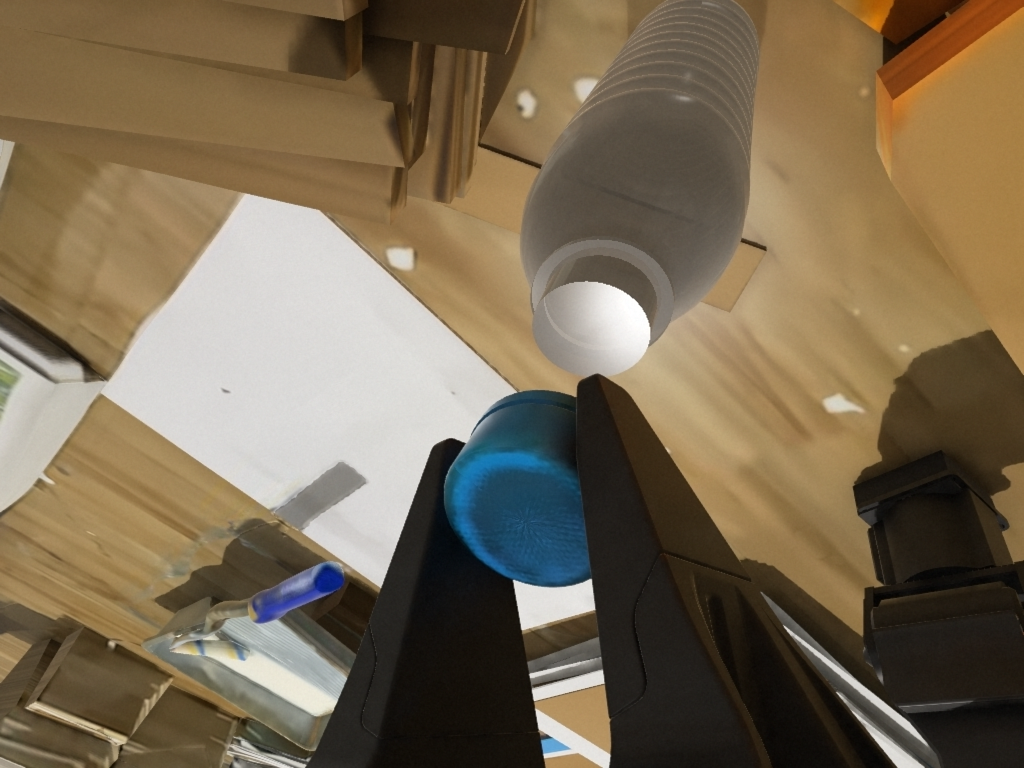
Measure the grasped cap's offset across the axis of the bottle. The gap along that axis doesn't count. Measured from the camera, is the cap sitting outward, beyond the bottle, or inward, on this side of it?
Outward
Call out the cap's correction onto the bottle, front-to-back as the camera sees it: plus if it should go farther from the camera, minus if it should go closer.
-4.4 mm
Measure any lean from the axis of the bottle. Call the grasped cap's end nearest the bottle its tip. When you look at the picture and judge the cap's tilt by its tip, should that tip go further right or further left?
The tip should go further left.
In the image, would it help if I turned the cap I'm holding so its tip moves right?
No
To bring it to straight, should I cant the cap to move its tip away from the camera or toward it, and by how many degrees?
Tip toward the camera, 9°
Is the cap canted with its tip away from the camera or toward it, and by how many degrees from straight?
Tip away from the camera, 9°
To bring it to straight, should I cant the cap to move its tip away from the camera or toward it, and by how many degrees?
Tip toward the camera, 9°
